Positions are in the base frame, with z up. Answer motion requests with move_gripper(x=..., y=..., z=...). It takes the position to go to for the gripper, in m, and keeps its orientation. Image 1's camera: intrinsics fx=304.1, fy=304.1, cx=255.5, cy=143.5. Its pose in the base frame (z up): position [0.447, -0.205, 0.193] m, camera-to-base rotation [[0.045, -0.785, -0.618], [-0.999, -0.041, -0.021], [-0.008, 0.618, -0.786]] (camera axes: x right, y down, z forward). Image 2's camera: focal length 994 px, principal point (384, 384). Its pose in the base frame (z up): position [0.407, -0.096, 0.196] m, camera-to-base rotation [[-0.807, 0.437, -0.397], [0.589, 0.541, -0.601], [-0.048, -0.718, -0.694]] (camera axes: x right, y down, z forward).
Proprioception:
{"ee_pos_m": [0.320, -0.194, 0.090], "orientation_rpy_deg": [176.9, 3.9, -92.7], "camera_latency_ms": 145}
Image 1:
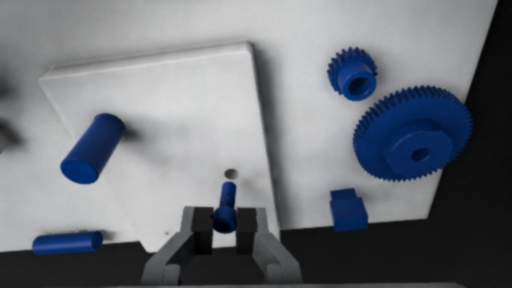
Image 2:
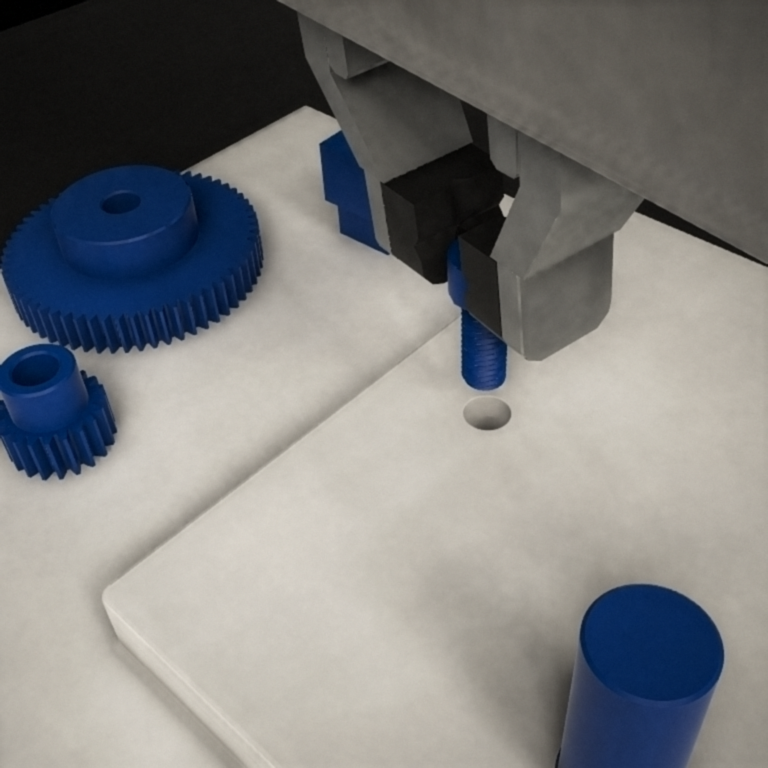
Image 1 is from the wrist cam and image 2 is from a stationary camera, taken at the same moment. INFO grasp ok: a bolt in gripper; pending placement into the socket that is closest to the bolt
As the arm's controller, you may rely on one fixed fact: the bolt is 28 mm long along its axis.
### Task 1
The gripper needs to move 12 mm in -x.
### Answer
move_gripper(x=0.308, y=-0.194, z=0.090)

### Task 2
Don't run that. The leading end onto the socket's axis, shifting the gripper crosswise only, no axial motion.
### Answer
move_gripper(x=0.318, y=-0.195, z=0.090)
